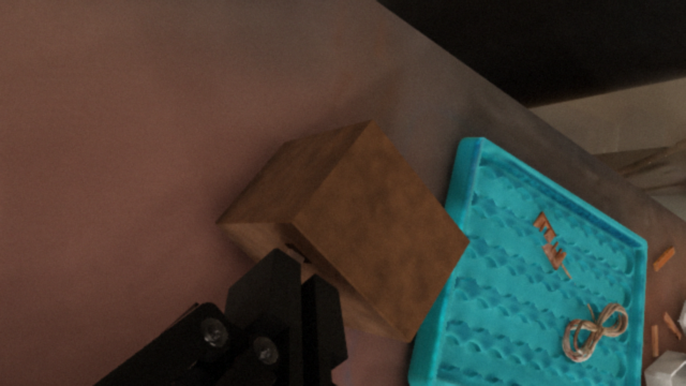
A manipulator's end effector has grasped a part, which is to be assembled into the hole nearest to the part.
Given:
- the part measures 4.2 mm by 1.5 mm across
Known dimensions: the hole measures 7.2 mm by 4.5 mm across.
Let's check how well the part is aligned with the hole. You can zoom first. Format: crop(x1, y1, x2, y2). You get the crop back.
crop(250, 210, 360, 320)
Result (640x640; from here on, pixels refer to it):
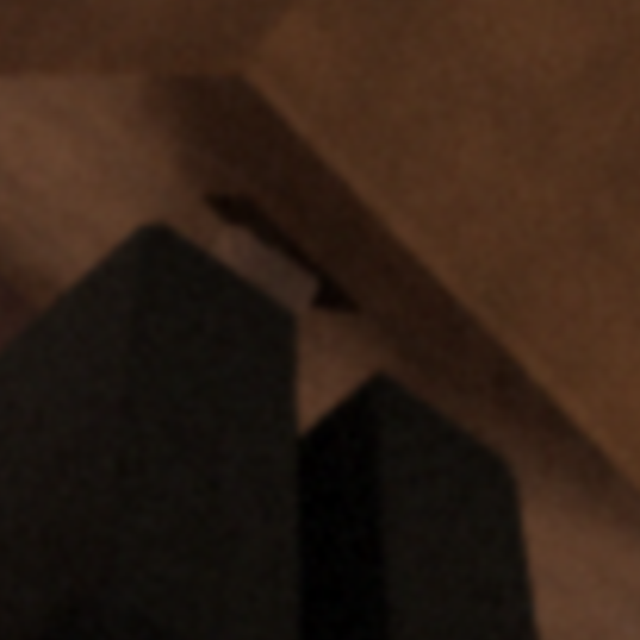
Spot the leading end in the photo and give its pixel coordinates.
[274, 252]
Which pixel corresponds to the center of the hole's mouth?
[280, 253]
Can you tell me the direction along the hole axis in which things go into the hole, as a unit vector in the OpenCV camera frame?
[0.55, -0.72, 0.43]
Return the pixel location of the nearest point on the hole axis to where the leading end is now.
[264, 274]
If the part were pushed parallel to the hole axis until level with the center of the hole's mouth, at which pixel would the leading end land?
[290, 231]
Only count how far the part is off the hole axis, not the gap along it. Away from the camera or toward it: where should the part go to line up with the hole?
Away from it
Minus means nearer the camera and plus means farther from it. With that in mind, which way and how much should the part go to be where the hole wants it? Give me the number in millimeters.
+3 mm
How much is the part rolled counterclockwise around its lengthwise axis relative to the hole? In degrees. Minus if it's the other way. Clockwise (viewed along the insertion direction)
10
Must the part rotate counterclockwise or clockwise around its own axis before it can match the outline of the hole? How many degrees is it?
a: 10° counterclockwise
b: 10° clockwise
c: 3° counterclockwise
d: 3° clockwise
b
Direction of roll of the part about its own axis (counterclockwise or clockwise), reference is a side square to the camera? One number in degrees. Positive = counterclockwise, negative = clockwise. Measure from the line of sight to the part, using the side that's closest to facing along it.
-17
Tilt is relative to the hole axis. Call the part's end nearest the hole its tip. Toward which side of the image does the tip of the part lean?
Left
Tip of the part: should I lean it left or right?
Right.
